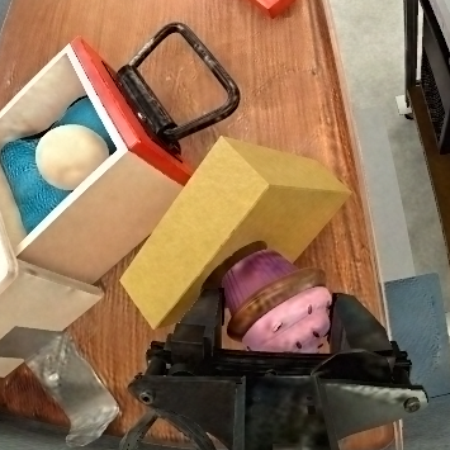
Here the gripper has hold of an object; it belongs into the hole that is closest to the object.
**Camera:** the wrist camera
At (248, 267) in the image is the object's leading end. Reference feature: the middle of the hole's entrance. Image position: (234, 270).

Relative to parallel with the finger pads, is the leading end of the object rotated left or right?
left

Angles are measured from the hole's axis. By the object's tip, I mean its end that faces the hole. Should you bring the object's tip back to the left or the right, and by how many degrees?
The left, 7.6°

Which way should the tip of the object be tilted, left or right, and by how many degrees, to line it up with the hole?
Left, 7.6 degrees

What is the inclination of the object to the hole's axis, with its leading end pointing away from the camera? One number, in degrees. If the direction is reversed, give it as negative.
3.4

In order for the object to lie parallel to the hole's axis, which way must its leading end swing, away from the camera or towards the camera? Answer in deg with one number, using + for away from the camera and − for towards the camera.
-3.4
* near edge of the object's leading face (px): (241, 258)
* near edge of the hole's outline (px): (224, 259)
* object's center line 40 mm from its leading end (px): (296, 336)
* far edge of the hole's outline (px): (243, 279)
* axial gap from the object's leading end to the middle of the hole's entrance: 2 mm
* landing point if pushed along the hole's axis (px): (245, 264)
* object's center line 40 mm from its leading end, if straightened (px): (305, 329)
